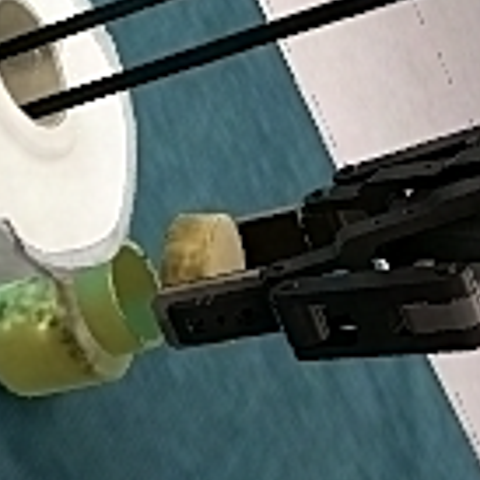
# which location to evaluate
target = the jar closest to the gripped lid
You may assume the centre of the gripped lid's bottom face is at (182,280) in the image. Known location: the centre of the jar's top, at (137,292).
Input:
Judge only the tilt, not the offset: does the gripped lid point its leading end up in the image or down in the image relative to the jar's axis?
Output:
up

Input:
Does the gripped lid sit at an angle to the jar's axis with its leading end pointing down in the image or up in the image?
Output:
up

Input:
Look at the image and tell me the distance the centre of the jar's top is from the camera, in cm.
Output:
69.6 cm

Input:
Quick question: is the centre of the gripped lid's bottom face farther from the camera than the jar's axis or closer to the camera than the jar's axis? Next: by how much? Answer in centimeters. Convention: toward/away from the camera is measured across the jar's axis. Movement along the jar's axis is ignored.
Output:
Can't tell exactly from this view: probably between 0.5 cm closer and 0.8 cm farther. I'd look again from closer, or from another side.

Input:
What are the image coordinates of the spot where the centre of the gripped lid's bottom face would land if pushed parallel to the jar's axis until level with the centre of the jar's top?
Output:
(137,293)

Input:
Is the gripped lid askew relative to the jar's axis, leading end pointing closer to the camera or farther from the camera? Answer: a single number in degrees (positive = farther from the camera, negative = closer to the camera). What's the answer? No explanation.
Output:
-5

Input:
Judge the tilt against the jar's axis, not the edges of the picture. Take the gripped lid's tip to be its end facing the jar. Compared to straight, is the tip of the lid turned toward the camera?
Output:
Yes

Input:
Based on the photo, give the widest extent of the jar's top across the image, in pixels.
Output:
114

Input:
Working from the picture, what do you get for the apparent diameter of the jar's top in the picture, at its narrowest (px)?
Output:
49

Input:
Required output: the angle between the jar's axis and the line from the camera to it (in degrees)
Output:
67

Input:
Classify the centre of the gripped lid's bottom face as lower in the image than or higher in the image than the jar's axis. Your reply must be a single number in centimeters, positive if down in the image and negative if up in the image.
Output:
0.0
